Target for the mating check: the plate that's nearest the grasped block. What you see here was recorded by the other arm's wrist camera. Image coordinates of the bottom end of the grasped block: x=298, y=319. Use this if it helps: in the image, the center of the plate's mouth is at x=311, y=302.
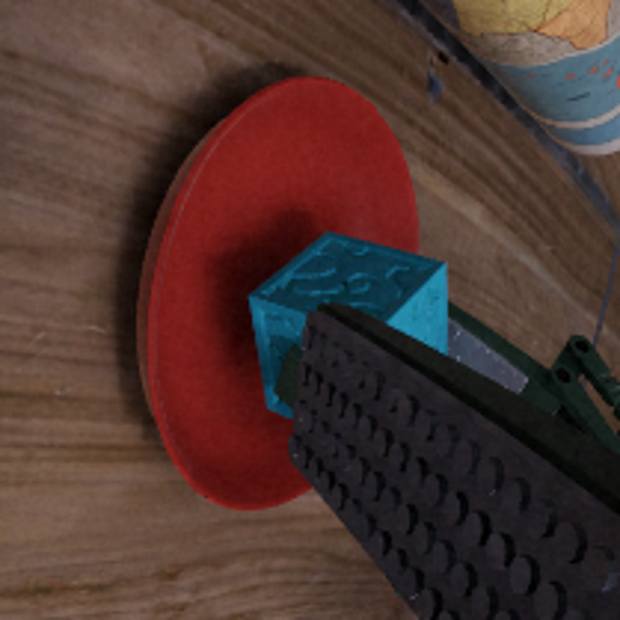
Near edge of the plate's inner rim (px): x=165, y=261
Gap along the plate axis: 4.3 mm
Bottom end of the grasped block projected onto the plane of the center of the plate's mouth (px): x=289, y=317
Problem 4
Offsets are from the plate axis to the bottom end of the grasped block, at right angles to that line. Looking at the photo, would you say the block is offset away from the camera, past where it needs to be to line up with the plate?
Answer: No
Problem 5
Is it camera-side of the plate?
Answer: Yes.
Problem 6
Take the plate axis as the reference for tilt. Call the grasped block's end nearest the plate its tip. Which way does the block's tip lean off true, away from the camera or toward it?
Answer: Toward
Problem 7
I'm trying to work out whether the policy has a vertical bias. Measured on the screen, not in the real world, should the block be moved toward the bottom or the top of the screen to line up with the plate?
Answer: Top
